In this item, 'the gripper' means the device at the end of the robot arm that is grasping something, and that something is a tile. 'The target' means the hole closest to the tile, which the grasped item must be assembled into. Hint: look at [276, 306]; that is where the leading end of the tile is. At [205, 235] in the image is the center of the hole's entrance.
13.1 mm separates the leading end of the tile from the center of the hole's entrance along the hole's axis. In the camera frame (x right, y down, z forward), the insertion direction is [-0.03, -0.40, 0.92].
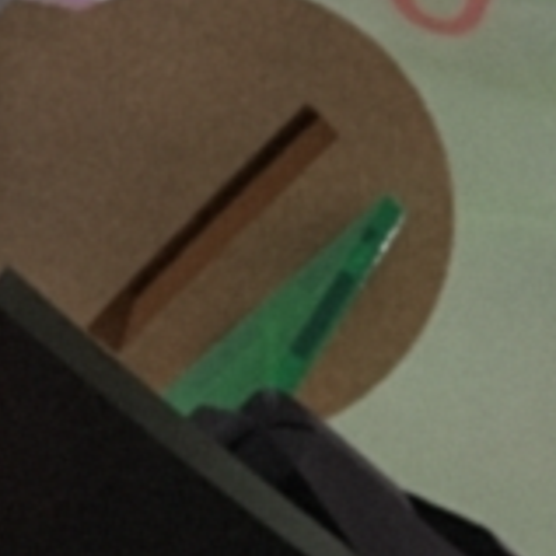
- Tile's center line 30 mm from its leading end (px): [275, 375]
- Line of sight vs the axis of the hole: 19 deg
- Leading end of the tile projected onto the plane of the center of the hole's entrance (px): [274, 284]
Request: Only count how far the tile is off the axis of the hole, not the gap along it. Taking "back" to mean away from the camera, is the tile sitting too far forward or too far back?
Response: too far back
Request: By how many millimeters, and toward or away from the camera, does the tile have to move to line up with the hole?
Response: 11.8 mm toward the camera.
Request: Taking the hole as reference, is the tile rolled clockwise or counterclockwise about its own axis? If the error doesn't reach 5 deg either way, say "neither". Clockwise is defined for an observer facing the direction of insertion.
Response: neither
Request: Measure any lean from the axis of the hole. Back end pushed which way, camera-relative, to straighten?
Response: Toward the camera.
